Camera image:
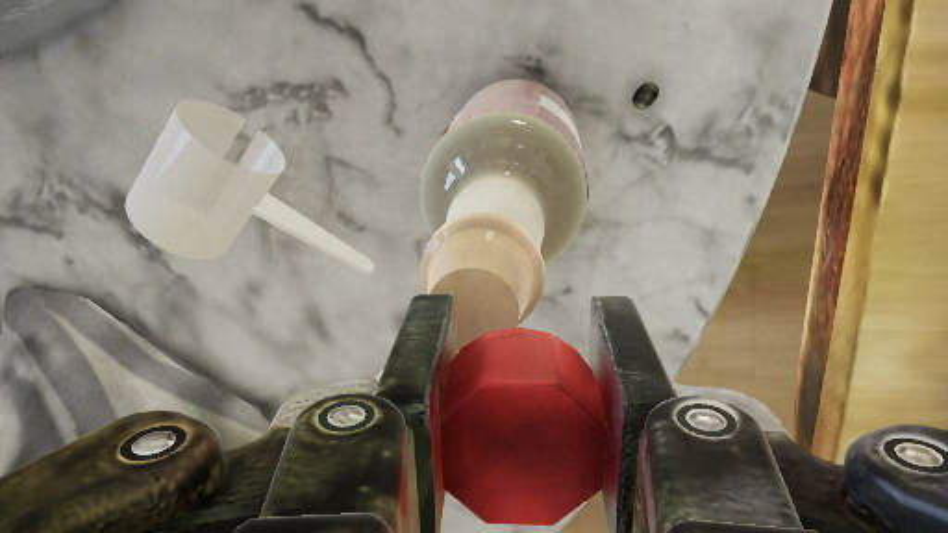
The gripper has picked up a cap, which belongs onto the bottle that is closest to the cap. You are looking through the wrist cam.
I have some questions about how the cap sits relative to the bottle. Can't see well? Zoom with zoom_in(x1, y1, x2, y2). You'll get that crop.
zoom_in(380, 190, 680, 490)
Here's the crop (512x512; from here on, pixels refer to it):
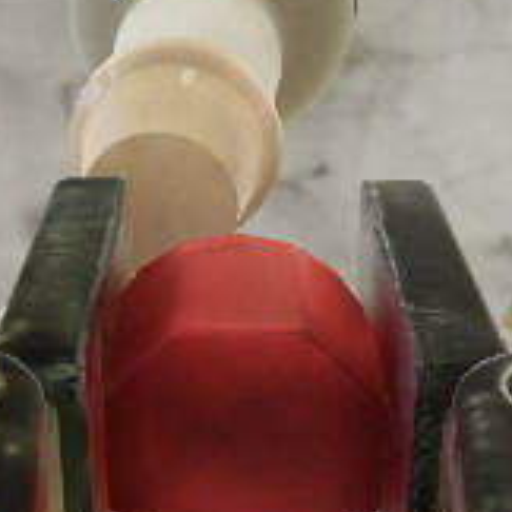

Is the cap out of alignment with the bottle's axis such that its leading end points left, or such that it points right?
left

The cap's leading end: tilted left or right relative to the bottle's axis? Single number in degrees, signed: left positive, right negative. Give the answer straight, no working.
4

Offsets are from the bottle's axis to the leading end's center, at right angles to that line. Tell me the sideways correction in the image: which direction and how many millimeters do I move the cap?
Left, 10.0 mm

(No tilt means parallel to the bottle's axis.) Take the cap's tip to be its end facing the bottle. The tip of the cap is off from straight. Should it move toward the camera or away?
away

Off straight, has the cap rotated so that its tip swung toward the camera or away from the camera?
Toward the camera
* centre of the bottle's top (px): [158, 207]
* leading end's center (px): [237, 353]
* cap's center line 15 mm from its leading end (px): [240, 458]
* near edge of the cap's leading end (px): [260, 233]
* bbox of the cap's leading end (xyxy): [103, 232, 372, 464]
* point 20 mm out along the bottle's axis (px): [137, 290]
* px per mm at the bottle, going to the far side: 8.4
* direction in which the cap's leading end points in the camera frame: [0.04, -0.38, 0.92]
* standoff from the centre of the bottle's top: 27.7 mm
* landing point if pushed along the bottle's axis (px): [248, 225]
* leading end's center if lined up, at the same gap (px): [127, 330]
